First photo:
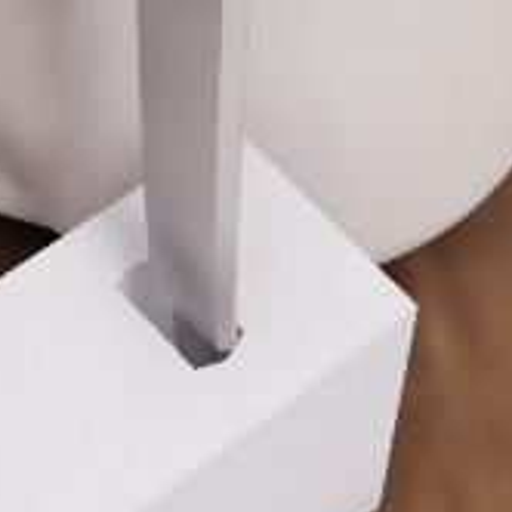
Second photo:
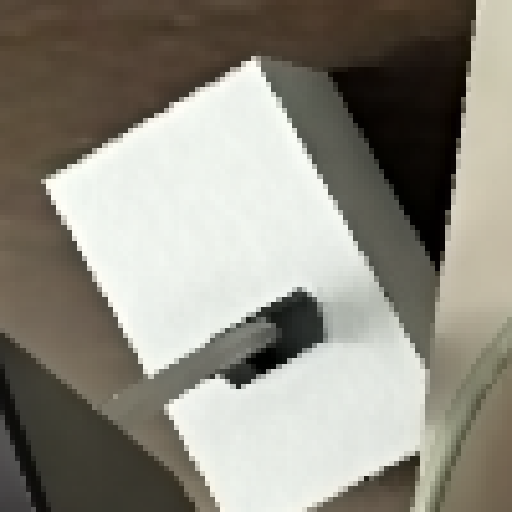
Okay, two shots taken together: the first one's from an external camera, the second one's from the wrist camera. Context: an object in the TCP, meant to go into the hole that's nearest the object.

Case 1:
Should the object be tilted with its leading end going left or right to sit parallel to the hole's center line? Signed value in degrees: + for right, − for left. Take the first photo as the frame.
3
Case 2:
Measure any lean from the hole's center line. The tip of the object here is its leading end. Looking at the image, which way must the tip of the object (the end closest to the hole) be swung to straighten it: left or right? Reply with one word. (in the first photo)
right
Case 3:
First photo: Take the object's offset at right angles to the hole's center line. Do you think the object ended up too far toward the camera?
Yes
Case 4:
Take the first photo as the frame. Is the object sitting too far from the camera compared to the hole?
No
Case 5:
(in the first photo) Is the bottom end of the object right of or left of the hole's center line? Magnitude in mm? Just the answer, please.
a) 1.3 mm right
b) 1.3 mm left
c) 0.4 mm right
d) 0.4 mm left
a
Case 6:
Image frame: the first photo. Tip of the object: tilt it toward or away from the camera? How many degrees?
Away, 3°
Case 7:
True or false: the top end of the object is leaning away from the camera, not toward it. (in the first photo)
True
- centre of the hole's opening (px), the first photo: (180, 310)
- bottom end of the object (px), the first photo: (195, 315)
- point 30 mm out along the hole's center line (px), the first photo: (165, 57)
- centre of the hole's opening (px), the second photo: (267, 339)
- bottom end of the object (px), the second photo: (237, 349)
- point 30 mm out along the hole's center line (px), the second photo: (200, 356)
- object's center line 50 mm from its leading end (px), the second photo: (131, 414)
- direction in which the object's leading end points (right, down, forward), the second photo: [0.20, -0.11, 0.97]
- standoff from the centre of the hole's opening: 2.7 mm
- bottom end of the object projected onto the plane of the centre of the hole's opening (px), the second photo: (242, 347)
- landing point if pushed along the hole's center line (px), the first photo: (196, 333)
